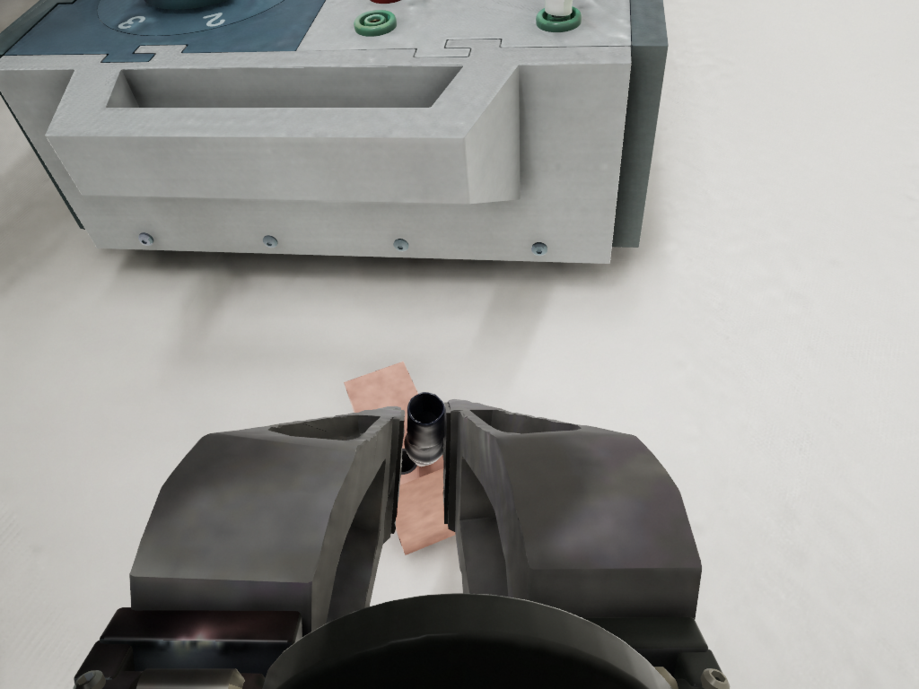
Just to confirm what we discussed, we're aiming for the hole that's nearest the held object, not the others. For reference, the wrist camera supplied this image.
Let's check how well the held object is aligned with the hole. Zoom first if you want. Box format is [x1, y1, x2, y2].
[340, 380, 490, 530]
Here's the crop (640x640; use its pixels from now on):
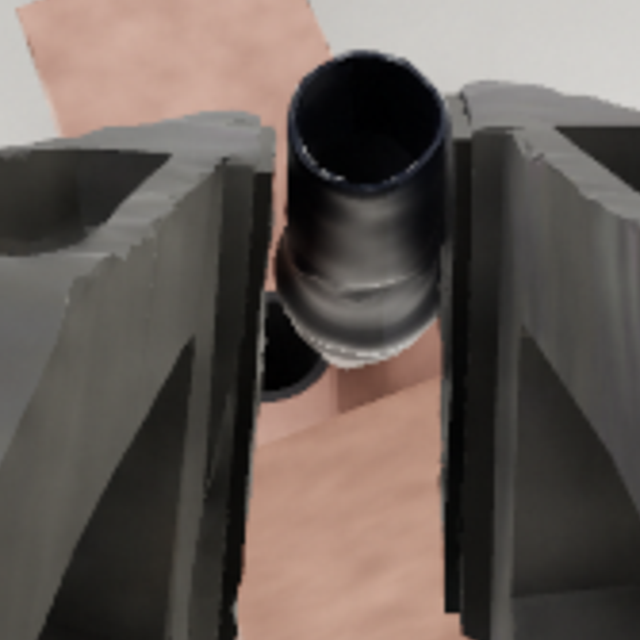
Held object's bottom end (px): (347, 343)
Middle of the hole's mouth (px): (270, 345)
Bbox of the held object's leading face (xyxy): [316, 313, 378, 374]
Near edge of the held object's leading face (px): (354, 373)
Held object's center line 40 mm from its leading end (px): (354, 125)
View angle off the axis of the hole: 33 deg
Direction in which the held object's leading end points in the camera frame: [-0.06, 0.40, 0.91]
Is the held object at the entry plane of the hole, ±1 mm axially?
Yes
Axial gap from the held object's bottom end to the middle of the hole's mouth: 0.8 mm
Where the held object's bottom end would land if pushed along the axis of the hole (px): (349, 350)
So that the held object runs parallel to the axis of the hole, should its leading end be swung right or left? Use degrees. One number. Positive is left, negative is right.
-3
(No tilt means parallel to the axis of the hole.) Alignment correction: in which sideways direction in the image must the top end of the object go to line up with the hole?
Left
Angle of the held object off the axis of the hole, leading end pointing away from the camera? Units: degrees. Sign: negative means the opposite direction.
19
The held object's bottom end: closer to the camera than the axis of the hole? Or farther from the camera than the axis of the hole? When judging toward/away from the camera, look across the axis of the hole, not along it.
Closer
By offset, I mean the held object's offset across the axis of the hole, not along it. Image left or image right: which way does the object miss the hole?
Image right
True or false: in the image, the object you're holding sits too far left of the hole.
False
